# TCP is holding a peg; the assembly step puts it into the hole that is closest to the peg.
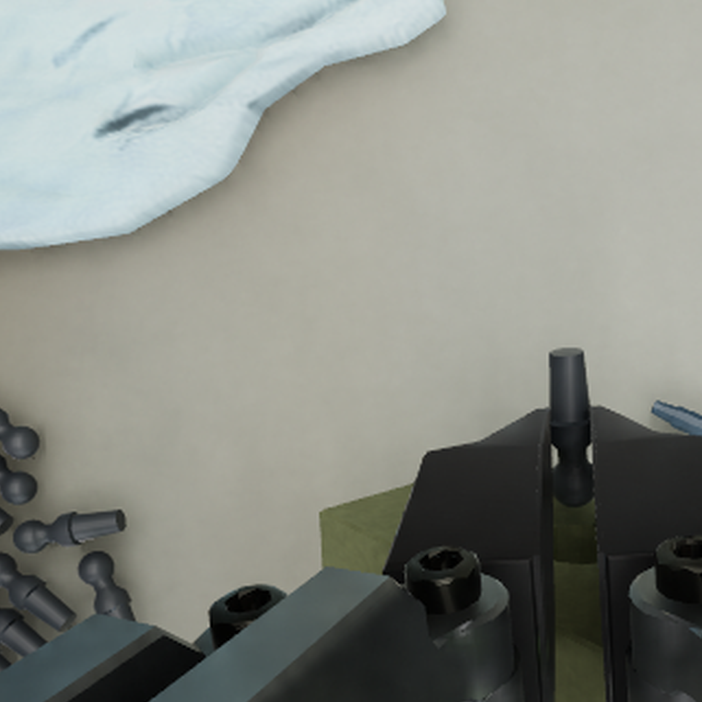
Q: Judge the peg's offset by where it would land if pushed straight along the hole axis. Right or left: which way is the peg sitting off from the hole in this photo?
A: left
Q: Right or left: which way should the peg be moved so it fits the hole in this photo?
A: right
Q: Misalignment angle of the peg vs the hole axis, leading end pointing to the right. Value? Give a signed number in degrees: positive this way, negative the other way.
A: 3
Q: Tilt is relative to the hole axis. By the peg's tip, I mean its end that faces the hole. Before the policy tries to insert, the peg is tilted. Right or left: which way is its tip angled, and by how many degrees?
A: Right, 3 degrees
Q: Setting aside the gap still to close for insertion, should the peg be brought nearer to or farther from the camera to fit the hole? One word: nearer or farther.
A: nearer
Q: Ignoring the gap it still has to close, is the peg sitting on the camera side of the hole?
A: No
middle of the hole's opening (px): (581, 543)
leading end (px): (575, 505)
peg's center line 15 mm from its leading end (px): (569, 407)
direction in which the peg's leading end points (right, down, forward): [0.06, 0.96, 0.27]
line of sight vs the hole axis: 67°
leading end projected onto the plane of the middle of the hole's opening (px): (575, 516)
